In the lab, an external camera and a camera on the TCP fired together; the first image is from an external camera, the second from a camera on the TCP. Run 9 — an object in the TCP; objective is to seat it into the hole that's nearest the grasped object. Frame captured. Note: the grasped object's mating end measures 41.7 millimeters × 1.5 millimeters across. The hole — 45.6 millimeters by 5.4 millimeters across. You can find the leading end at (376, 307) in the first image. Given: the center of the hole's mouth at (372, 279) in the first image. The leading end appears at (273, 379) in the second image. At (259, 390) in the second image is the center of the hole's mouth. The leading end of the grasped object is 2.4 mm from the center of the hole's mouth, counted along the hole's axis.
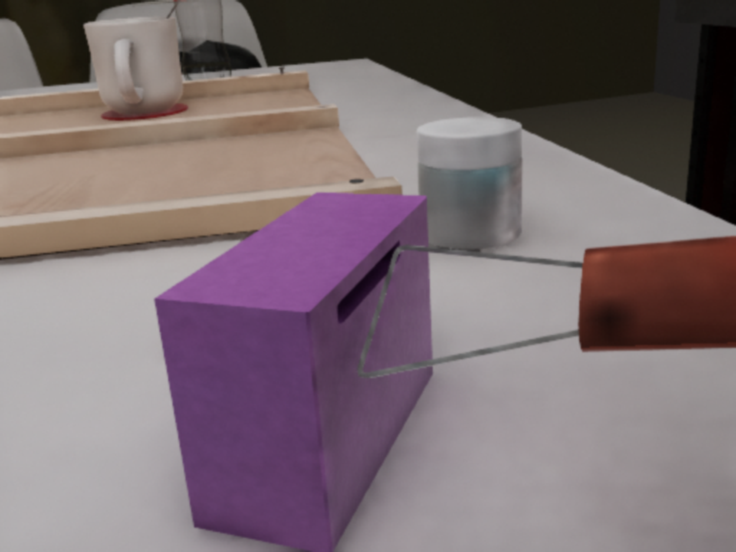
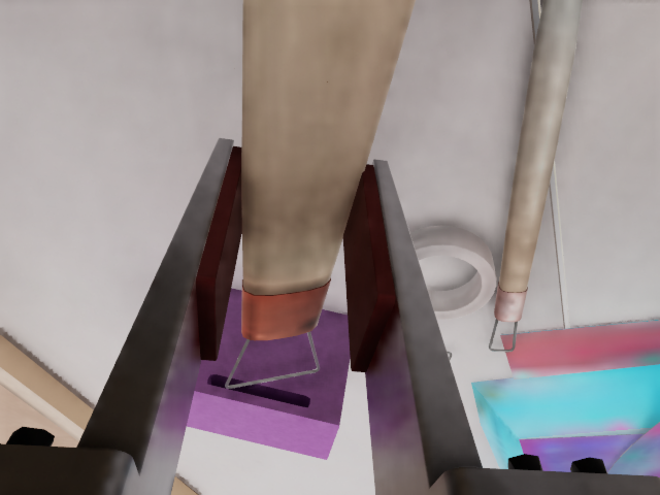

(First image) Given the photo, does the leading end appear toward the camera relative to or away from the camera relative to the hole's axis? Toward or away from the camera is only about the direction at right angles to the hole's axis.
Toward
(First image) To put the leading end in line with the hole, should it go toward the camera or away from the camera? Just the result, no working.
Away
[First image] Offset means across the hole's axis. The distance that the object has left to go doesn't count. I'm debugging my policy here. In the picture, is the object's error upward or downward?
Downward
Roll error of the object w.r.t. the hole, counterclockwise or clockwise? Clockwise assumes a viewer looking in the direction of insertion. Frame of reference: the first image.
Counterclockwise
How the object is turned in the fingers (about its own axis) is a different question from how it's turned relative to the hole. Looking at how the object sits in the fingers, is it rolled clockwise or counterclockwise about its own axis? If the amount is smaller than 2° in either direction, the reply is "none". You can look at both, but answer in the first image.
Counterclockwise
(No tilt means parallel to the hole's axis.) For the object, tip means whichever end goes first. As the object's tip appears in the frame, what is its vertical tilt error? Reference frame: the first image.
Tip tilted down
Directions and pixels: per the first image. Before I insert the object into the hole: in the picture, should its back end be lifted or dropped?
Dropped
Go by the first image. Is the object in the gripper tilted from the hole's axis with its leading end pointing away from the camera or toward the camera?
Away
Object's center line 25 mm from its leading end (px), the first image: (477, 301)
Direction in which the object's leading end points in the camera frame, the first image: [-0.90, 0.07, 0.42]
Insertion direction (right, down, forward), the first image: [-0.94, -0.07, 0.34]
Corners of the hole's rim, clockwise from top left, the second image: (210, 373), (311, 397), (309, 408), (205, 383)
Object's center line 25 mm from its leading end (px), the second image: (277, 355)
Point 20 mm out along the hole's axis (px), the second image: (261, 365)
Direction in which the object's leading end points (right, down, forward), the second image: [-0.16, 0.61, 0.78]
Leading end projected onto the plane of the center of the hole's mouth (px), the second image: (272, 382)
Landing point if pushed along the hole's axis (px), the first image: (367, 306)
